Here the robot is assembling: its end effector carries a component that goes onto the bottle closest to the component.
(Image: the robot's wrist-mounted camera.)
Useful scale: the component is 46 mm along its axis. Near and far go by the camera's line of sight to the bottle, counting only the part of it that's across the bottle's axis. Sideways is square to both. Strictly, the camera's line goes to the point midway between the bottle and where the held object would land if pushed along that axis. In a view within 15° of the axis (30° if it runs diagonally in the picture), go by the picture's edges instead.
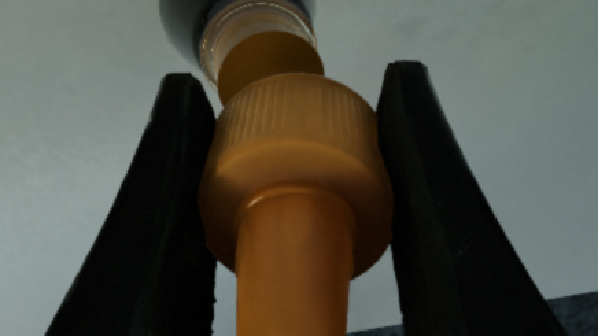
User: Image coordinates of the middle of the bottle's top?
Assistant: [271, 82]
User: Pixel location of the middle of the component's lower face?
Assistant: [298, 148]
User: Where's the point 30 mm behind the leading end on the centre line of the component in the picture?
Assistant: [292, 282]
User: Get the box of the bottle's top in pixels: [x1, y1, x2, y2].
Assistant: [217, 30, 324, 130]
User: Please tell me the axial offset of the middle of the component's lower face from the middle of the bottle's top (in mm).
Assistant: 29.8 mm
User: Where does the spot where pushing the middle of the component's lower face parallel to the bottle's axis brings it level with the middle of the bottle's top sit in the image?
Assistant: [270, 82]
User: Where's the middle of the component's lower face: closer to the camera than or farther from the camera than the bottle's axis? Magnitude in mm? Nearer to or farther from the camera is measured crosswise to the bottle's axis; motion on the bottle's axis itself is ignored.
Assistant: Closer, 0.4 mm
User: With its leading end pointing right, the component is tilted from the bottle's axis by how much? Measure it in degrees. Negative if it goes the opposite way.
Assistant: 14
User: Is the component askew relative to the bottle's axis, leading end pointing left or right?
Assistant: Right
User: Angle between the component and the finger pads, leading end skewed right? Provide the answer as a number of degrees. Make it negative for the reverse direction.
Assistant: 1
